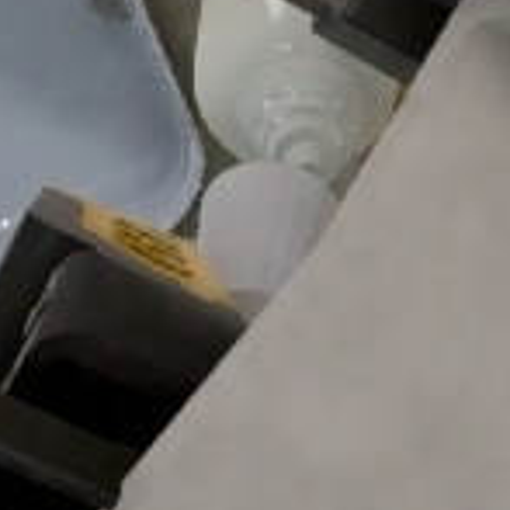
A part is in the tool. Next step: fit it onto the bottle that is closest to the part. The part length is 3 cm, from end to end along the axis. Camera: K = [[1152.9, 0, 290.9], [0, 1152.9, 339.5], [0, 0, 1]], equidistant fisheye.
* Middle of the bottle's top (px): [308, 175]
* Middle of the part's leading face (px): [271, 217]
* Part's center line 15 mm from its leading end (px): [260, 273]
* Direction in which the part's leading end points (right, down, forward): [0.11, -0.69, 0.72]
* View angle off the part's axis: 38°
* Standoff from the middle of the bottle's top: 5.3 mm
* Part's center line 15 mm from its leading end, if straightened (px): [272, 257]
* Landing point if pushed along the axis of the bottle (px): [271, 204]
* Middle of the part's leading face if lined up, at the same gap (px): [309, 187]
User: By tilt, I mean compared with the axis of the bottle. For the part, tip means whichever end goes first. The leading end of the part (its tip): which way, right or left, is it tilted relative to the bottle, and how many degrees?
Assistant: Right, 9°
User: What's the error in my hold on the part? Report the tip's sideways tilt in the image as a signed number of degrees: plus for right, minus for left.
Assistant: 9°
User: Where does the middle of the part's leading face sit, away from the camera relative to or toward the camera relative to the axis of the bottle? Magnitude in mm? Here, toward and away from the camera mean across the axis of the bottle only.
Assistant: Away, 5.2 mm
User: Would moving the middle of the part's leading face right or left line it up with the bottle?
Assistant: Right
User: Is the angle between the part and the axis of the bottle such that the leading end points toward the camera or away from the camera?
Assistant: Toward
